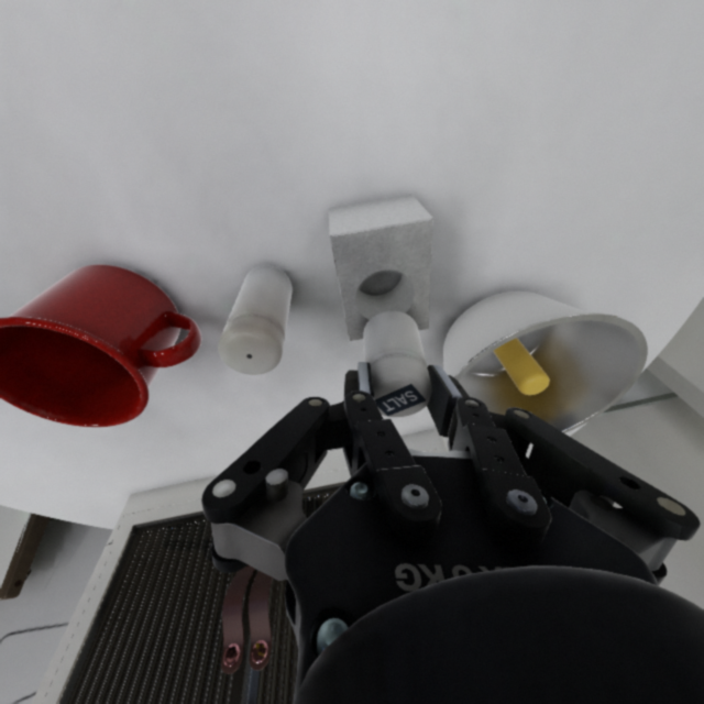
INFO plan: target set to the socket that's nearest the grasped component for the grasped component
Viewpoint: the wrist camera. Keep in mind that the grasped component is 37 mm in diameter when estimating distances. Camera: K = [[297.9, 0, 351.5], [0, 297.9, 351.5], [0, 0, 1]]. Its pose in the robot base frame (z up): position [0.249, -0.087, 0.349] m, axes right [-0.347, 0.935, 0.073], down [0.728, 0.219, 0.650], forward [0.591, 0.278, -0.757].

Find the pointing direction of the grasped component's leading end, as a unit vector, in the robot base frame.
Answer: [-0.05, 0.08, -1.00]
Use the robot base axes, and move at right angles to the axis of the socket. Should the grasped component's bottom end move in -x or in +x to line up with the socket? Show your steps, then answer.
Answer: Move right ≈ 2.9 mm, along [-0.62, 0.78, 0.00]
Move away from the camera ≈ -23.3 mm, along [0.78, 0.62, 0.00]
x: 2.9 × -0.62 + -23.3 × 0.78 = -20.0 mm
Answer: -x
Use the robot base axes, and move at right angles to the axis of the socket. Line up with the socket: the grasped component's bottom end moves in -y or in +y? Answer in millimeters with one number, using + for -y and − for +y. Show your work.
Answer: Move right ≈ 2.9 mm, along [-0.62, 0.78, 0.00]
Move away from the camera ≈ -23.3 mm, along [0.78, 0.62, 0.00]
y: 2.9 × 0.78 + -23.3 × 0.62 = -12.2 mm
Answer: +12.2
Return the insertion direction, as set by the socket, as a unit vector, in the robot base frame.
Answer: [0.00, 0.00, -1.00]
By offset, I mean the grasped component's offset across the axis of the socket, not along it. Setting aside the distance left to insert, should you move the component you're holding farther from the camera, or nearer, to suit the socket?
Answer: Nearer
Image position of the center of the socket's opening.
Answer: [384, 297]
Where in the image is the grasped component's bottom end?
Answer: [390, 331]
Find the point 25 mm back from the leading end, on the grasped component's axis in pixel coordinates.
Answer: [393, 356]
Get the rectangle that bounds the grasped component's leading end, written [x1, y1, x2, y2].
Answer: [364, 309, 416, 351]
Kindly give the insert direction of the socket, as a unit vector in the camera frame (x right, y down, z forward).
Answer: [-0.07, -0.65, 0.76]
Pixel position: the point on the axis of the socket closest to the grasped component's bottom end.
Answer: [386, 302]
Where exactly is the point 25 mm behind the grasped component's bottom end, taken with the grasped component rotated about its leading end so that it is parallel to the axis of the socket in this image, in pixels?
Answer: [397, 355]
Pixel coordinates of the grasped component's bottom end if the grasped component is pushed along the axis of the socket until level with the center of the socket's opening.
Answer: [388, 326]
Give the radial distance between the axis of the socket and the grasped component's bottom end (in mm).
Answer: 23.4
